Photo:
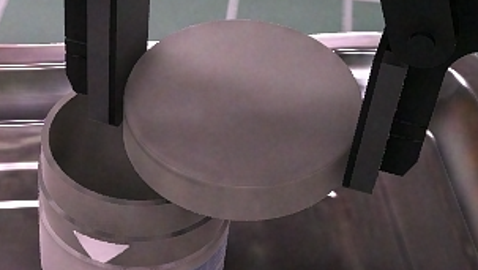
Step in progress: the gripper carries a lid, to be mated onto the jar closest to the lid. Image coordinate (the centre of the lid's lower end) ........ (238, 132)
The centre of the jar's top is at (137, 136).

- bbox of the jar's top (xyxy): [40, 74, 235, 206]
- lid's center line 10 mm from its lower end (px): (242, 101)
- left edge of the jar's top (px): (41, 128)
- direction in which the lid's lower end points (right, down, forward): [0.04, 0.61, 0.79]
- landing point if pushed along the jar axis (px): (236, 147)
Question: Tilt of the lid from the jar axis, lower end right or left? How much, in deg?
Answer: right, 1°
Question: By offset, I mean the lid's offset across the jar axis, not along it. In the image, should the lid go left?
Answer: Yes
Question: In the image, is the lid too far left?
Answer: No
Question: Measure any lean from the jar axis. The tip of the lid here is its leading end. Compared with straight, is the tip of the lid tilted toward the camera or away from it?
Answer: The tip is tilted 4° away from the camera.
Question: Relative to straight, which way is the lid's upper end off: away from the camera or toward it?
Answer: Its upper end is off toward the camera.
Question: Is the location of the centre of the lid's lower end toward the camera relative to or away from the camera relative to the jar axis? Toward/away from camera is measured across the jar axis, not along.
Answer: toward
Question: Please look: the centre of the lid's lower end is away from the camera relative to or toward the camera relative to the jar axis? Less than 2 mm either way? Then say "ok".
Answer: ok
